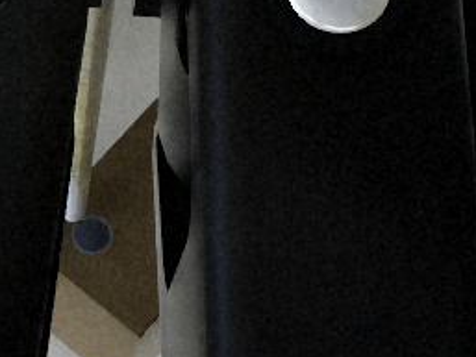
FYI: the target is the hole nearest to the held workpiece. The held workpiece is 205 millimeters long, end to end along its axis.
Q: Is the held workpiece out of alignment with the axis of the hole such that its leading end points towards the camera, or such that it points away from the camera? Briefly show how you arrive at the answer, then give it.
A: If it were straight, the held workpiece would be seen about 21° from end-on
It's seen about 15° from end-on
Its rear end leans 21 - 15 = 6° towards the camera, so its leading end points away from the camera
Final answer: Away
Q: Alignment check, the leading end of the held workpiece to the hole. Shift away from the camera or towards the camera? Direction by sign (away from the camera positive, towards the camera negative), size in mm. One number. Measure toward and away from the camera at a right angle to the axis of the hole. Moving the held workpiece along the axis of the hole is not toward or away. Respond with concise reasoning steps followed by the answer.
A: Leading end at (73, 210), hole at (92, 234)
Gap along the axis ≈ 2.2 mm
Pushed straight in, it lands at (73, 214)
Its miss has a component of 18.0 px away from the camera
Scale that way ≈ 5.26 px/mm
Offset = 18.0 / 5.26 = 3.4 mm
Final answer: -3.4
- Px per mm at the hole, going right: 5.7
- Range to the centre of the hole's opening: 27.3 cm
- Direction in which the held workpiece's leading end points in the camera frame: [0.00, 0.27, 0.96]
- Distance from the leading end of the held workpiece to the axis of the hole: 5.1 mm
